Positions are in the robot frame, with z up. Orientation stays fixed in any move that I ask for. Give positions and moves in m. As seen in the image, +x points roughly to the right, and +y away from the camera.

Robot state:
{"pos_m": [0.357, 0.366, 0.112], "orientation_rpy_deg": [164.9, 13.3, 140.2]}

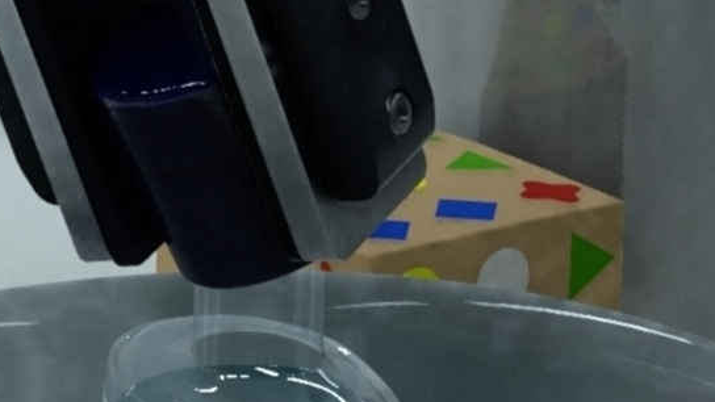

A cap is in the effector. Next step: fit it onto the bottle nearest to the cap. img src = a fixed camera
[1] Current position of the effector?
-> [0.357, 0.366, 0.112]
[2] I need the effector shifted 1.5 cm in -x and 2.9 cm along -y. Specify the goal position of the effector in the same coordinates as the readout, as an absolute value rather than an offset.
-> [0.342, 0.337, 0.112]
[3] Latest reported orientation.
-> [164.9, 13.3, 140.2]
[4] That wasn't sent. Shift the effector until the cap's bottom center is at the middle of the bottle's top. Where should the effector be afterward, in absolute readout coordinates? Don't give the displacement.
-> [0.355, 0.365, 0.098]
